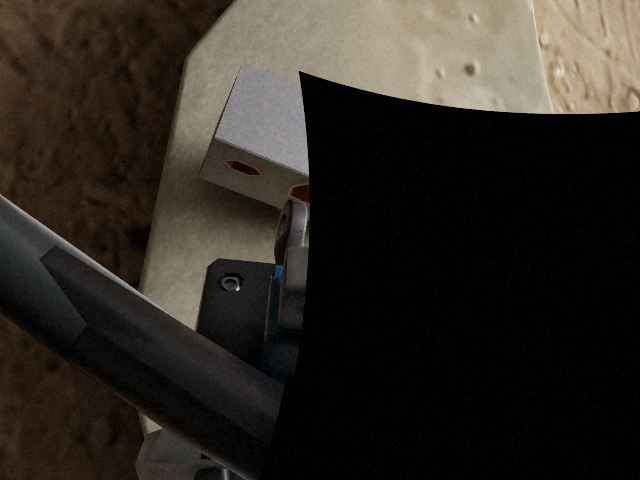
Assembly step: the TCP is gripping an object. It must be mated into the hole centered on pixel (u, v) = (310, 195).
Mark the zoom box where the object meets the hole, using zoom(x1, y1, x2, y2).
zoom(240, 150, 350, 260)
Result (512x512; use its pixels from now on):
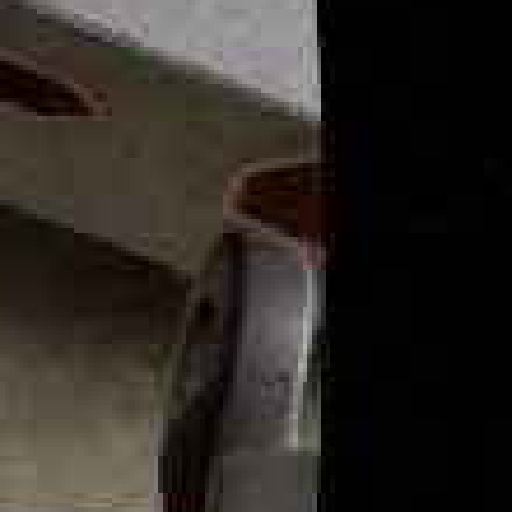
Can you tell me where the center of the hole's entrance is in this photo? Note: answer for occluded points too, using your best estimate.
x=325, y=209
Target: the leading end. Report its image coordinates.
x=251, y=240
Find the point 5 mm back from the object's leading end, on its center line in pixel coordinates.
x=245, y=306
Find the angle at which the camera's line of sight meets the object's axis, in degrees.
70°
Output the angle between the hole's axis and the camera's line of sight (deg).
76°
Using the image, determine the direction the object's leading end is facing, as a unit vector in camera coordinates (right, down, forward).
[0.08, -0.96, 0.28]
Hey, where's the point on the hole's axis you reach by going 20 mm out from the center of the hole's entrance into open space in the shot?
x=243, y=455
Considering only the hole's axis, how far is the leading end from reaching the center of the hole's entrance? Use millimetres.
6 mm
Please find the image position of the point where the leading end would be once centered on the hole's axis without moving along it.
x=300, y=286
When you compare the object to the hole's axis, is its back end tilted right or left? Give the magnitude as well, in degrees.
Right, 12°
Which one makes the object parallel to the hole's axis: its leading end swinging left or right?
Right
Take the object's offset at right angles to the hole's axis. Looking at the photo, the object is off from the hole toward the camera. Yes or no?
Yes
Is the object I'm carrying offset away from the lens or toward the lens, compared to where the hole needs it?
It's offset toward the lens.
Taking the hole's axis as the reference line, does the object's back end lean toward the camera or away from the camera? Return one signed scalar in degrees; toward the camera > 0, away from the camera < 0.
7
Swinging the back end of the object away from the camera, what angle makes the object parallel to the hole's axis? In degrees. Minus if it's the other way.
7
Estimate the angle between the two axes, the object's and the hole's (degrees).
14°
